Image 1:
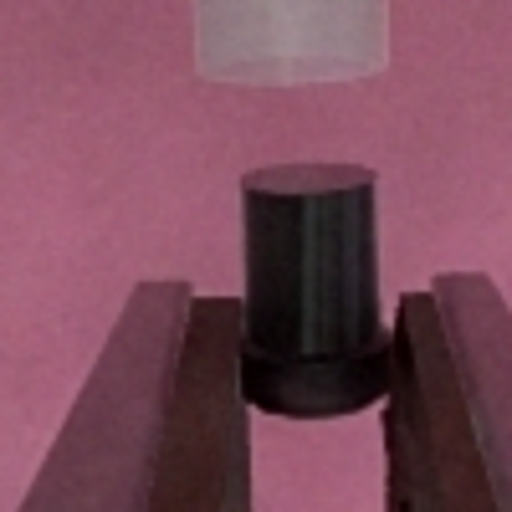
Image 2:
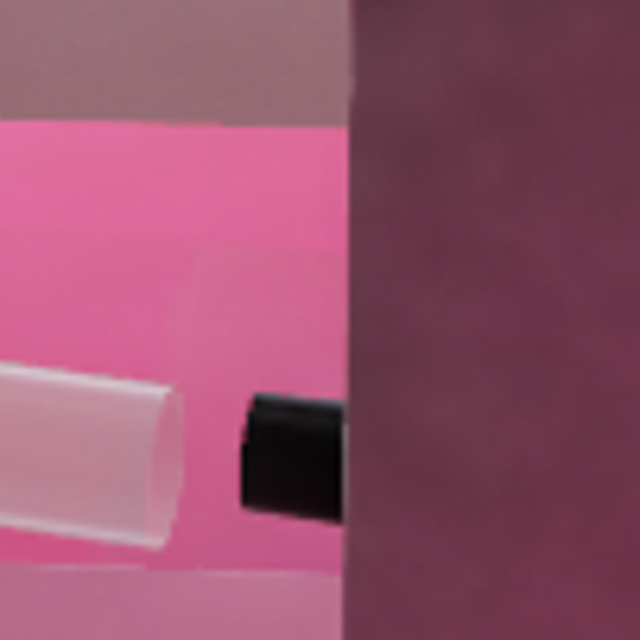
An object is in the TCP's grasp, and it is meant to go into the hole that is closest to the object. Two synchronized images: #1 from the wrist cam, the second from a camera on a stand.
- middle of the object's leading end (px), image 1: [307, 176]
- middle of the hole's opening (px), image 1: [291, 68]
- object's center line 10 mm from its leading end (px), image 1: [314, 362]
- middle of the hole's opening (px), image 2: [166, 468]
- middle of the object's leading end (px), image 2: [251, 452]
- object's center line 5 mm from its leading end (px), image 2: [335, 462]
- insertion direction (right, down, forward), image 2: [-0.99, -0.15, 0.07]
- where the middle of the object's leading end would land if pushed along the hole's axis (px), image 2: [167, 440]
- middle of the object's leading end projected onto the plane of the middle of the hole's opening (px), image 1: [305, 72]
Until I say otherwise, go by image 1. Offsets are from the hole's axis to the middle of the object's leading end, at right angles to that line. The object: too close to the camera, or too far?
Too close
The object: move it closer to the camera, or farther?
Farther
